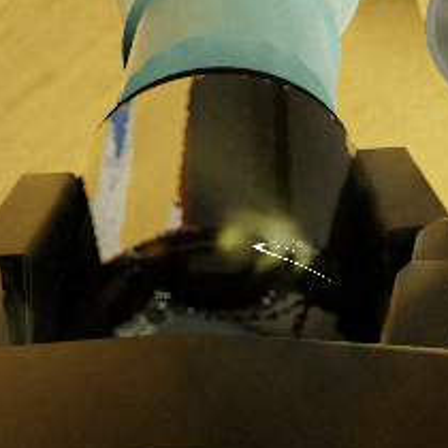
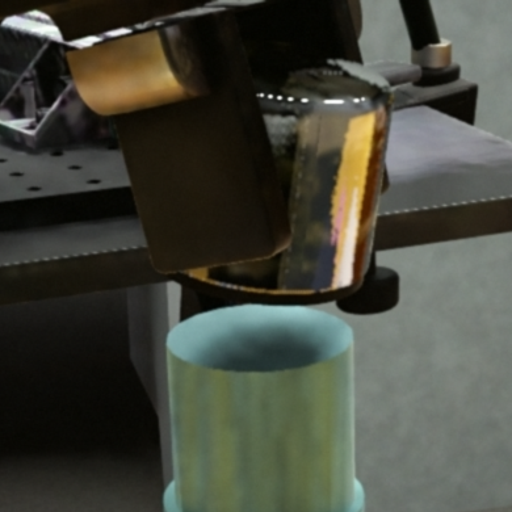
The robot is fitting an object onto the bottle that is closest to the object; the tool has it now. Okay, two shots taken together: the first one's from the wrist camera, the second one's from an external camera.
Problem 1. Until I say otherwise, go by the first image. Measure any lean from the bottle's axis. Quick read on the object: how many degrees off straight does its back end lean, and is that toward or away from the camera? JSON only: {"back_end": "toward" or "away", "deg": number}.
{"back_end": "away", "deg": 7}

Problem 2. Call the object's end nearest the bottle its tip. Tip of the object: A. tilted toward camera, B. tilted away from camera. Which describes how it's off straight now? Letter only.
A

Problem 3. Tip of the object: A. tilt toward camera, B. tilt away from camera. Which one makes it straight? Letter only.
B
